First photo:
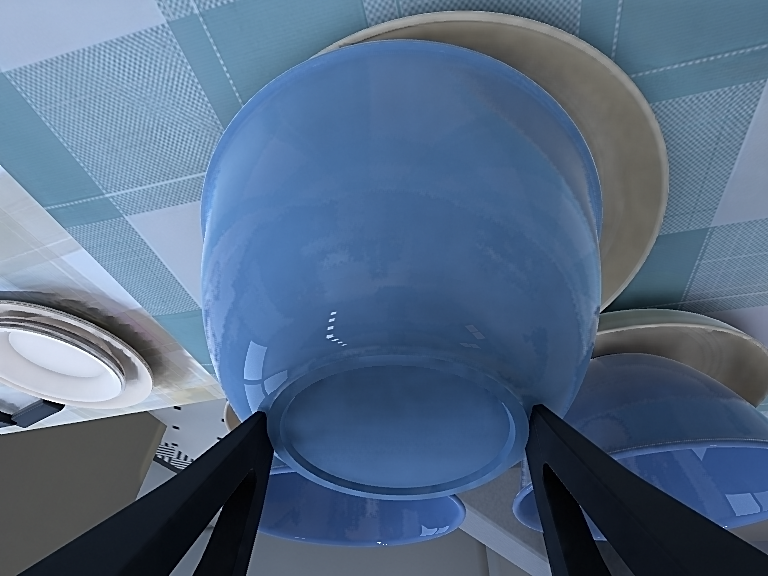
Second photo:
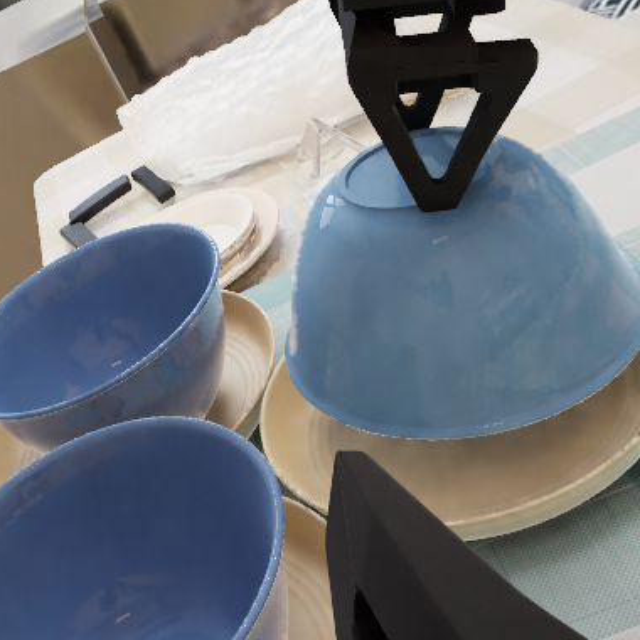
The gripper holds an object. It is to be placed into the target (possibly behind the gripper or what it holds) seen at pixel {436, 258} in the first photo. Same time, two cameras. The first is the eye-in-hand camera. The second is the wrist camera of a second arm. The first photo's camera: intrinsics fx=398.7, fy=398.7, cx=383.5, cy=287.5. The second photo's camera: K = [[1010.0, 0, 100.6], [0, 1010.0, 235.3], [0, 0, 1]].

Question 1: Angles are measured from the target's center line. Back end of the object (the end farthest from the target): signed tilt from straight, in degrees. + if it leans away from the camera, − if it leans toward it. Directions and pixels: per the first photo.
-6°
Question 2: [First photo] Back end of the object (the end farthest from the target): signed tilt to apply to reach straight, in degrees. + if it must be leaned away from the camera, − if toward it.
6°
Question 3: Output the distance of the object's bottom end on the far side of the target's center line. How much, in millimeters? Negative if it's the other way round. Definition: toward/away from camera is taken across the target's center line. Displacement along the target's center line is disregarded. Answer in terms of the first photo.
-10
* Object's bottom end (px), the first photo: (397, 261)
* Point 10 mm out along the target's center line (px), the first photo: (437, 272)
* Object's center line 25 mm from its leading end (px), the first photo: (397, 297)
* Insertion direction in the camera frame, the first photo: [0.03, -0.71, 0.71]
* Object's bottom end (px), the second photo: (455, 319)
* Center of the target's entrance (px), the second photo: (451, 365)
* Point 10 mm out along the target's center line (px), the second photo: (444, 349)
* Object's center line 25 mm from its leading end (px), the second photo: (445, 277)
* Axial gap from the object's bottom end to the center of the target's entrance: 12 mm
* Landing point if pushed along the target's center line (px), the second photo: (463, 337)
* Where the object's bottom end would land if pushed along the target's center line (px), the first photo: (397, 245)
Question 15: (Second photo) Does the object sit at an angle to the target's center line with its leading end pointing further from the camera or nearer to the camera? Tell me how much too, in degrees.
Further, 1°
